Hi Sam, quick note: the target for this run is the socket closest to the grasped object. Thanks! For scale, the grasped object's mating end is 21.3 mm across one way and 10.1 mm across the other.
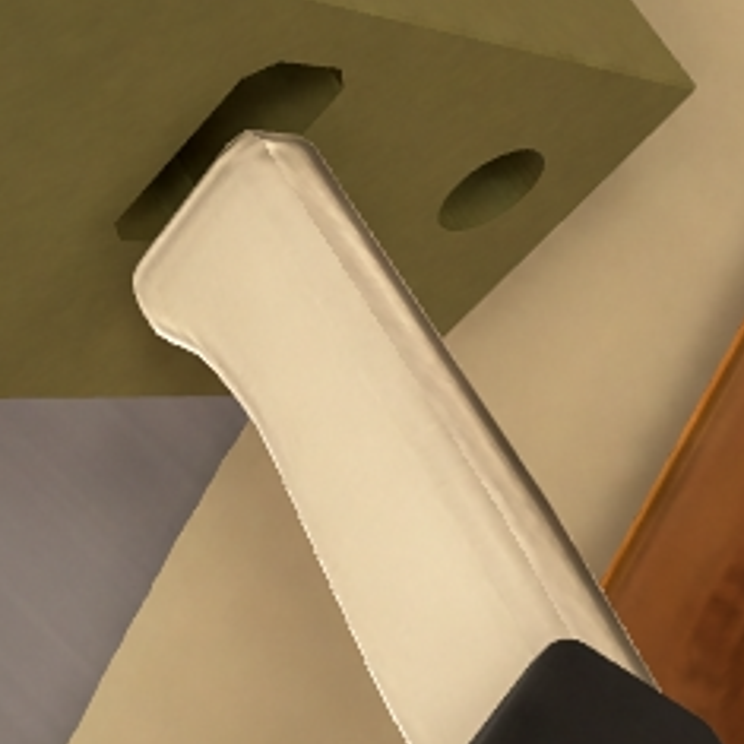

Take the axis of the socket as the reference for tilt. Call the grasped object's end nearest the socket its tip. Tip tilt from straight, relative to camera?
6° away from the camera.
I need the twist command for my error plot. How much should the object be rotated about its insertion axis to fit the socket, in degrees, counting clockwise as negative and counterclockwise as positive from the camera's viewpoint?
-3°
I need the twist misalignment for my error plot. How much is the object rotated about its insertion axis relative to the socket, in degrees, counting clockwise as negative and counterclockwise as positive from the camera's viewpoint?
3°
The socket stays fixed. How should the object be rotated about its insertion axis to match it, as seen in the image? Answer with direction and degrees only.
clockwise 3 degrees
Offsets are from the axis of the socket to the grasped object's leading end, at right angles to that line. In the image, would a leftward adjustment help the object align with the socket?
No
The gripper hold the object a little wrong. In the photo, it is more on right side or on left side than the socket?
Left side
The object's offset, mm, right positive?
-3.4 mm
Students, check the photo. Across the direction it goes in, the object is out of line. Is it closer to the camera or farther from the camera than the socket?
Farther
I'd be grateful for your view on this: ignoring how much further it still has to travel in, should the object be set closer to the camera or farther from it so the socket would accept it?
closer
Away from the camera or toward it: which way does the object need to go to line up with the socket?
toward
